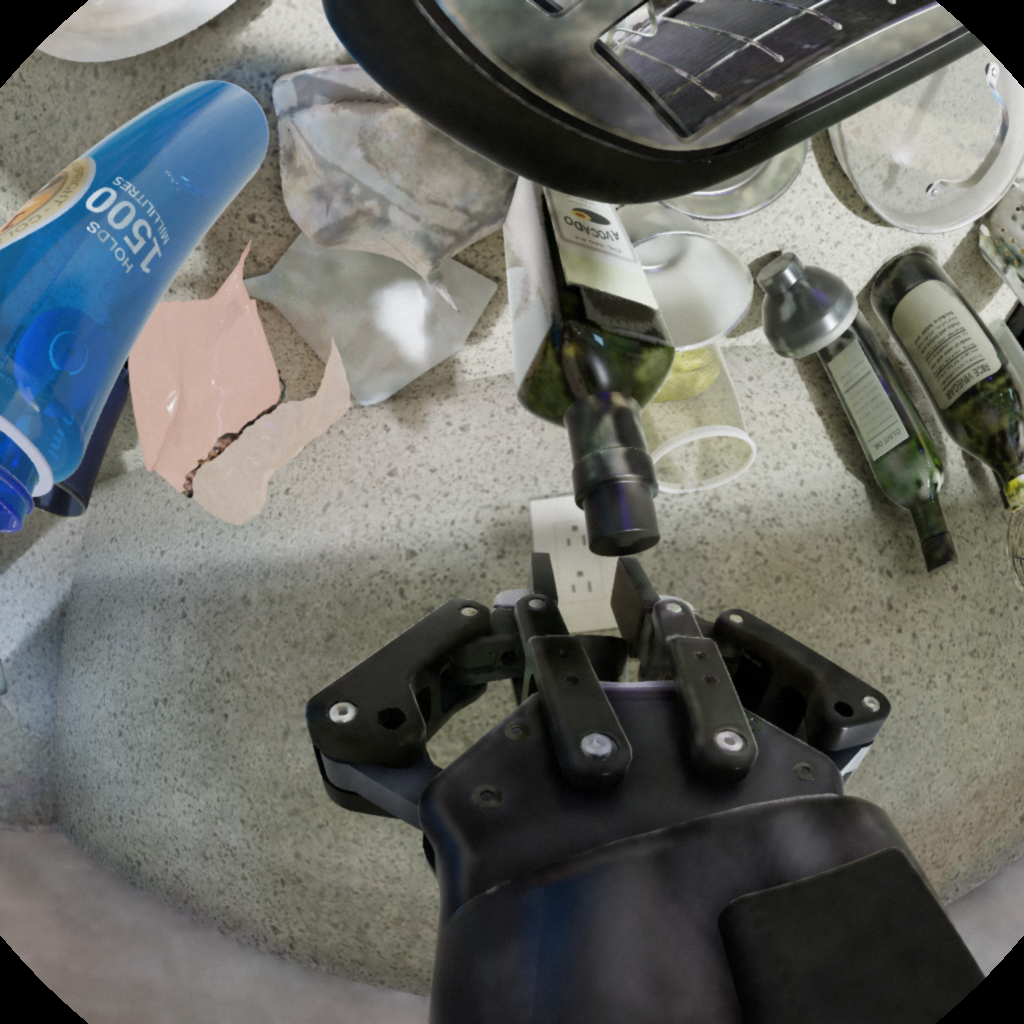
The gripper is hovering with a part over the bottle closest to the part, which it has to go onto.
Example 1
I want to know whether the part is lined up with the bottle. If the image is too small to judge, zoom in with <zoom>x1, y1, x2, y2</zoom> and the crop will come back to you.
<zoom>430, 460, 700, 730</zoom>
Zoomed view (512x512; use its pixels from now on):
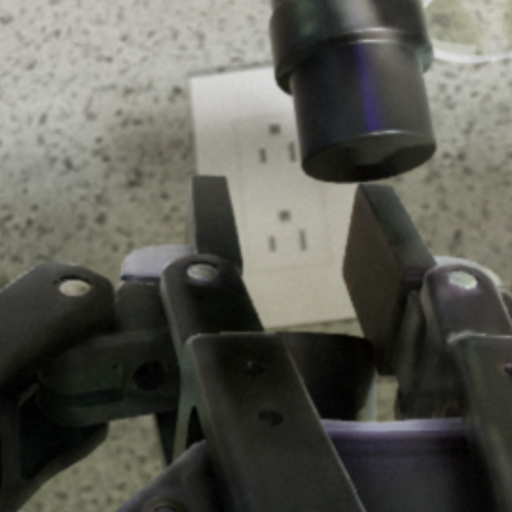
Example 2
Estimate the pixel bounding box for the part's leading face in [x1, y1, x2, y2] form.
[211, 330, 375, 352]
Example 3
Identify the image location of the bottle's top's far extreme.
[369, 183]
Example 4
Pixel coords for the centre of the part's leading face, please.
[293, 342]
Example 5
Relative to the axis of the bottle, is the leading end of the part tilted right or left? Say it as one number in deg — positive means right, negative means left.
7
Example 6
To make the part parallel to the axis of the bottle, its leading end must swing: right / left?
Left
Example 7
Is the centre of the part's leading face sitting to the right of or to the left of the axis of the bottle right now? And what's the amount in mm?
Left, 17.6 mm
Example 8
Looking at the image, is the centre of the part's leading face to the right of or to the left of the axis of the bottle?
Left
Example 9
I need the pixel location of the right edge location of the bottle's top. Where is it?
[438, 150]
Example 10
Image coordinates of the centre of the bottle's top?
[369, 160]
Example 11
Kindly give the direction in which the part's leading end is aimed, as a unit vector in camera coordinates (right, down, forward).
[0.06, -0.91, 0.40]
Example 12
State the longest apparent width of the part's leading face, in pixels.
164 px
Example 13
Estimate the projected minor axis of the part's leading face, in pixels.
23 px
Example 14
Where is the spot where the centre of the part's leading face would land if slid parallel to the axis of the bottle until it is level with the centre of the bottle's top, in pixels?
[278, 194]
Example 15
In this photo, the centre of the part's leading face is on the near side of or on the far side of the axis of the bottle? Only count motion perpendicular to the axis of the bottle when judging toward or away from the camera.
Far side
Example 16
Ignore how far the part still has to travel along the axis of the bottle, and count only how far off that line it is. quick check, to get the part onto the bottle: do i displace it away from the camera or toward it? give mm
toward the camera, 12.0 mm
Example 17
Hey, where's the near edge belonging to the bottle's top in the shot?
[370, 135]
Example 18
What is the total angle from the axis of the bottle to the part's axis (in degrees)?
7°
